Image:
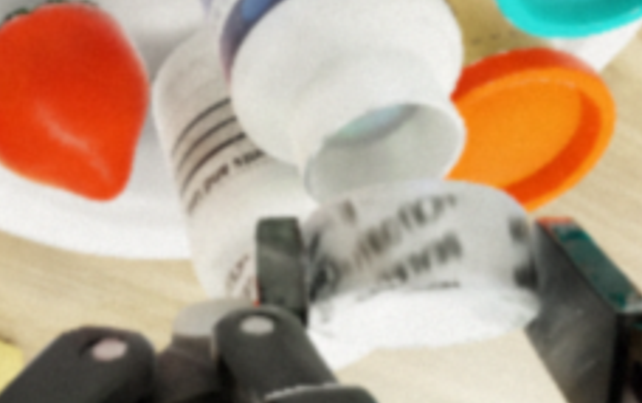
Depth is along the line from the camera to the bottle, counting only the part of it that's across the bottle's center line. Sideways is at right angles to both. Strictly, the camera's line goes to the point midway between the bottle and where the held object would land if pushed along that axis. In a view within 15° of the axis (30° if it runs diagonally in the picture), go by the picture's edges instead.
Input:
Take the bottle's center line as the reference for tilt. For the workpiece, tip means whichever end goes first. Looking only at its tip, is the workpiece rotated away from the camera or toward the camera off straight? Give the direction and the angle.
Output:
Toward the camera, 11°

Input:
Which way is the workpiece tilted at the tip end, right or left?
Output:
Right
